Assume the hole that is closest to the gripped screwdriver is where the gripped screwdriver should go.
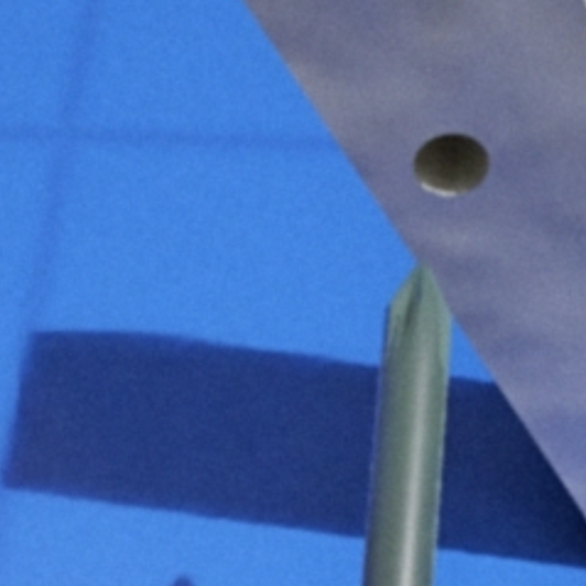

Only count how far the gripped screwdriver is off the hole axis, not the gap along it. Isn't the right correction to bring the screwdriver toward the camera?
Yes
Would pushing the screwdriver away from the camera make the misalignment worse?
Yes
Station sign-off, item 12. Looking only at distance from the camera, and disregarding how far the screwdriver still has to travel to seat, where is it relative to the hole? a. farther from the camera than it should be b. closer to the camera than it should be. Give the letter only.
a
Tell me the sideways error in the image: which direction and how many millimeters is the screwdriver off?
Left, 2 mm
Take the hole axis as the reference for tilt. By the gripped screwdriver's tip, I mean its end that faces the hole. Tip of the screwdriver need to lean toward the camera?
No
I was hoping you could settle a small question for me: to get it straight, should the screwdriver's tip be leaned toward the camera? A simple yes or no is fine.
No
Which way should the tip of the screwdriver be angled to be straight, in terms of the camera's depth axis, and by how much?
Away from the camera, 8°
